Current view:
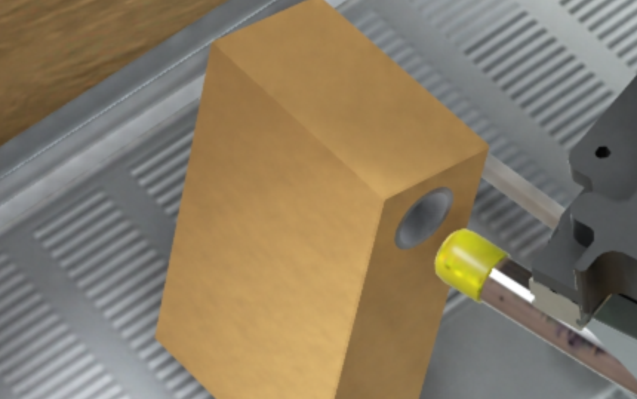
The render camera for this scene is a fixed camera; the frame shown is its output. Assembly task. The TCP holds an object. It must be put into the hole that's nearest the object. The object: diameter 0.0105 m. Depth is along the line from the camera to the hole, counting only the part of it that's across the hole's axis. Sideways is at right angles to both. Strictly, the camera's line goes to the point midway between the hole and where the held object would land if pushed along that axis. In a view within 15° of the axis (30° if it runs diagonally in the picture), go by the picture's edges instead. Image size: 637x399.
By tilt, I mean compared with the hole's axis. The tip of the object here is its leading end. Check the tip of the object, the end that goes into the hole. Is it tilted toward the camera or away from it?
Toward the camera
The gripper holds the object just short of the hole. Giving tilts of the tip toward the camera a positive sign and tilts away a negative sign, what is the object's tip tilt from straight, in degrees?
+7°
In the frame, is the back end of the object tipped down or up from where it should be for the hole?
up
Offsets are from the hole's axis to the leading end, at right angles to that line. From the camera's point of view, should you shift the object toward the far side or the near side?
The far side
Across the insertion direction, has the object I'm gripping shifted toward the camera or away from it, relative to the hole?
It has shifted toward the camera.
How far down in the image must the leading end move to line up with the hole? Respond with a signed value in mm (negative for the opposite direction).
-1.3
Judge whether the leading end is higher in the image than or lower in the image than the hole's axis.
lower
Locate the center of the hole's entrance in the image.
[424, 218]
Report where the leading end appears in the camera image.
[446, 249]
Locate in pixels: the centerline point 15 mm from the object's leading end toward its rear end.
[514, 291]
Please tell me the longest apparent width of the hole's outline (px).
64
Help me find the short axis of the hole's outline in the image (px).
28
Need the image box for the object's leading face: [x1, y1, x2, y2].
[430, 225, 463, 272]
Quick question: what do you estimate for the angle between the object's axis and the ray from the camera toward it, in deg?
71
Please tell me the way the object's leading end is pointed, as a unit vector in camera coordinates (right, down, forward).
[-0.80, -0.49, 0.35]
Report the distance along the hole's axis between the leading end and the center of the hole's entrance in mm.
9.1 mm
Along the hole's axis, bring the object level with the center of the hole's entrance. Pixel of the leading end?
[413, 218]
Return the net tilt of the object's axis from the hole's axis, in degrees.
12
